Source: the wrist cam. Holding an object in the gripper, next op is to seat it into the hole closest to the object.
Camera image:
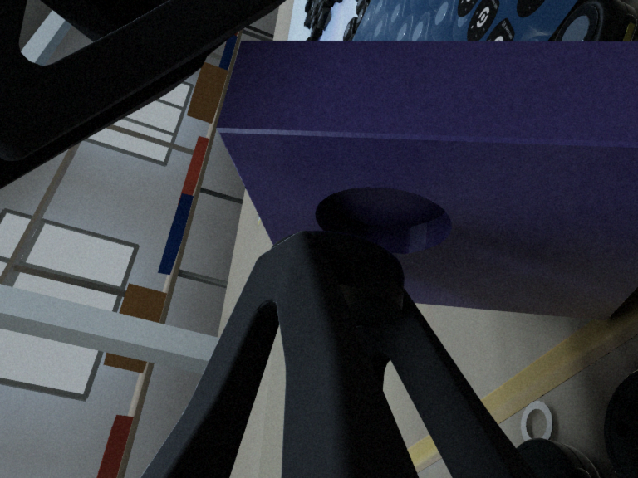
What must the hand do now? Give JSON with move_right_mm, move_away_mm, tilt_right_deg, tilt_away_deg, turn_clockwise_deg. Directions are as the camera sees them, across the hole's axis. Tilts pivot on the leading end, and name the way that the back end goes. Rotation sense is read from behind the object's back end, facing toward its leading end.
{"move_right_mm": 9.0, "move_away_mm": 3.2, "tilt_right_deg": 0, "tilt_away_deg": -1, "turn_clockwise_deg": 0}
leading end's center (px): (337, 252)
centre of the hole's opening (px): (382, 224)
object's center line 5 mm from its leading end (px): (334, 273)
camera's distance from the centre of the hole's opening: 12.8 cm
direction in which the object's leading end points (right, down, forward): [0.16, -0.89, 0.42]
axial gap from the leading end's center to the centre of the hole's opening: 9.9 mm
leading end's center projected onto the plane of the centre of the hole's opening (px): (343, 212)
